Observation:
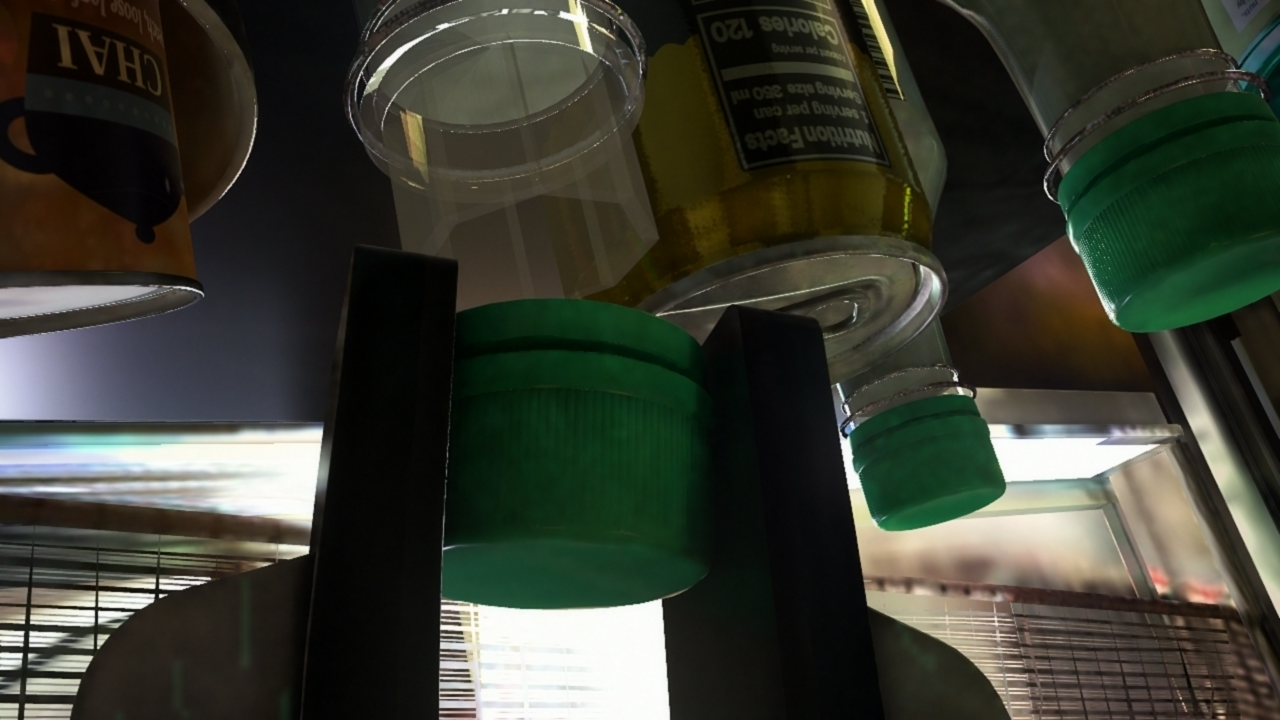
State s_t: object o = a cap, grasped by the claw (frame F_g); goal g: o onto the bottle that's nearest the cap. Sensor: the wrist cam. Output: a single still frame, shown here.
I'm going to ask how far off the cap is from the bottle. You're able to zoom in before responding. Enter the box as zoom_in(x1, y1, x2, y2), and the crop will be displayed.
zoom_in(180, 50, 850, 720)
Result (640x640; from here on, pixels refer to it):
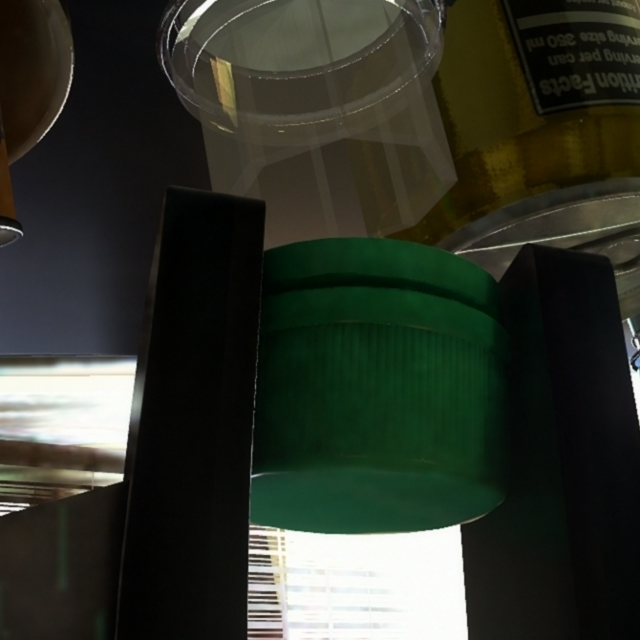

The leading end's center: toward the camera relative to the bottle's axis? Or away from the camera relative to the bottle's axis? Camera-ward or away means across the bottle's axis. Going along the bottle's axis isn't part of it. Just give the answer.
away

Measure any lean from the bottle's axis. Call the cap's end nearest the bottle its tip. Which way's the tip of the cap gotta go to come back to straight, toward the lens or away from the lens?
Toward

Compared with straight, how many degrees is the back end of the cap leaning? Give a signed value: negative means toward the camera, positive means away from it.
-2°

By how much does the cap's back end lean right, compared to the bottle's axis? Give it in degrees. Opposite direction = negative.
-12
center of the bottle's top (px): (339, 196)
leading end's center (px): (361, 301)
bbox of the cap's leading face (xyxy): [217, 235, 503, 353]
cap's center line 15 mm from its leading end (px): (357, 467)
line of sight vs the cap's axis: 66°
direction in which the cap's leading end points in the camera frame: [-0.01, -0.91, 0.42]
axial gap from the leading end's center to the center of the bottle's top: 7.8 mm
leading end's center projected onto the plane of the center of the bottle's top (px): (345, 225)
